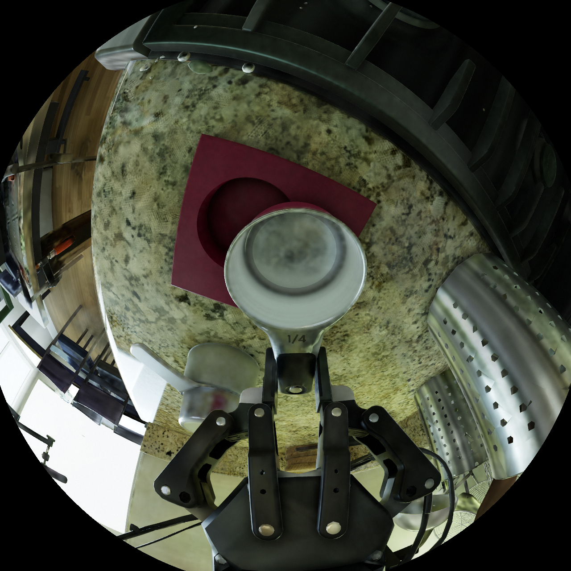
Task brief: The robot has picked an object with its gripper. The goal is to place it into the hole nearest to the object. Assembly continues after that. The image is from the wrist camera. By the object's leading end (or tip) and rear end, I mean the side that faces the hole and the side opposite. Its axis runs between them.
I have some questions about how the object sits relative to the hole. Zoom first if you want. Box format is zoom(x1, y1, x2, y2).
zoom(130, 60, 440, 370)
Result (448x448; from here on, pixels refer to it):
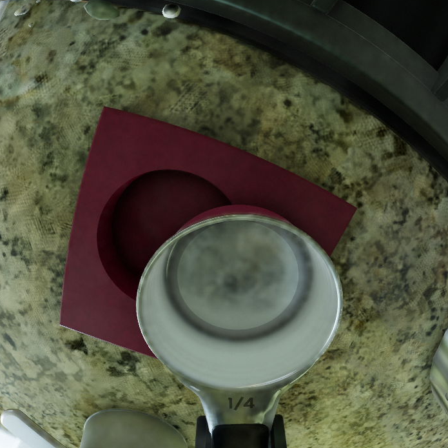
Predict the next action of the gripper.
Shift the object 27.6 mm to the left and 3.8 mm nearer to the camera. Then slide it straight in.
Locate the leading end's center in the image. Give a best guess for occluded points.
[238, 278]
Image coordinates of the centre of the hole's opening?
[167, 245]
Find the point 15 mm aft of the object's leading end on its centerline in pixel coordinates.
[239, 300]
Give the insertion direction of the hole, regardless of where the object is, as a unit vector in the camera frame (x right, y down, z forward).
[0.00, -0.56, 0.83]
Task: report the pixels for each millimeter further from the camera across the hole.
2.5
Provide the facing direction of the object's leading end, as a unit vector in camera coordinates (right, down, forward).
[0.01, -0.58, 0.82]
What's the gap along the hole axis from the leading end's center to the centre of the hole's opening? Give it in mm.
11.6 mm
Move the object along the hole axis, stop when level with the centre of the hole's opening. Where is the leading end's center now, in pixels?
[236, 266]
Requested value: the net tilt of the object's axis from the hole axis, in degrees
1.5°
